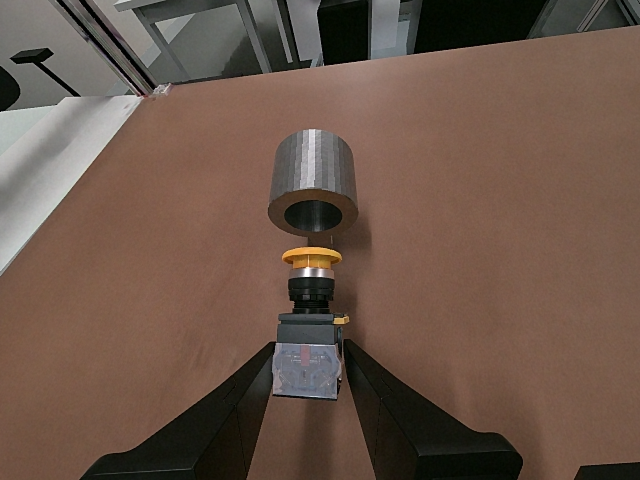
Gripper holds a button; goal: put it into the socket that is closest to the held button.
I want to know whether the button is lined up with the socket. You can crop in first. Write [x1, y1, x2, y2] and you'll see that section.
[200, 140, 530, 470]
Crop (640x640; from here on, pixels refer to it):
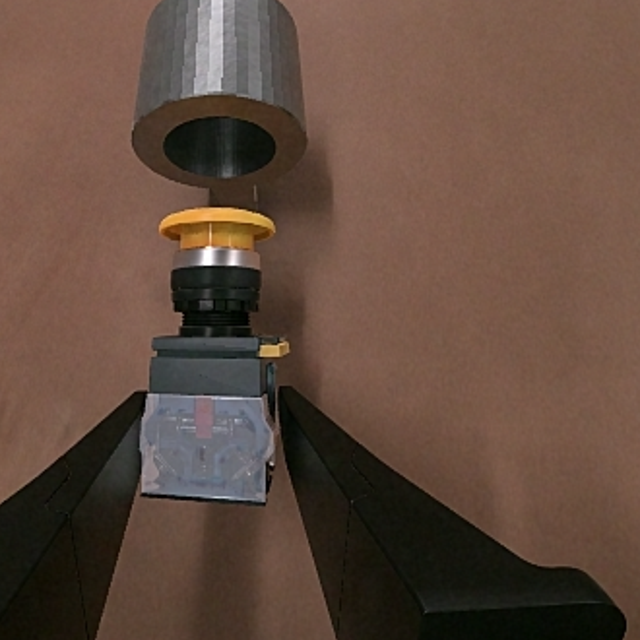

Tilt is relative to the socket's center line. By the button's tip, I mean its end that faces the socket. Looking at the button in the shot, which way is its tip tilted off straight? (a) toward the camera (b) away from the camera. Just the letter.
a

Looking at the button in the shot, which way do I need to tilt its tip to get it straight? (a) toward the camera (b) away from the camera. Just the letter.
b

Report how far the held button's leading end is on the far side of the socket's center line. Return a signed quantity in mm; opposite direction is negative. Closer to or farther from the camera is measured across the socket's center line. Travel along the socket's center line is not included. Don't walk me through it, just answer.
0.2

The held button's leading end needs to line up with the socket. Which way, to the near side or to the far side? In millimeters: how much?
near side, 0.2 mm

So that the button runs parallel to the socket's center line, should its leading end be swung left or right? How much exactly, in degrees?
right, 0.5 degrees
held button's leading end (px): (217, 217)
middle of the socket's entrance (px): (219, 150)
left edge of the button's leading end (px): (169, 216)
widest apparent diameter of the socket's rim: 113 px
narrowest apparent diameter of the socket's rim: 61 px
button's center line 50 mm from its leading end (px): (215, 374)
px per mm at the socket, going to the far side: 1.4
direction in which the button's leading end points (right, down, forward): [0.00, -0.95, 0.31]
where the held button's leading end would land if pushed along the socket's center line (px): (218, 151)
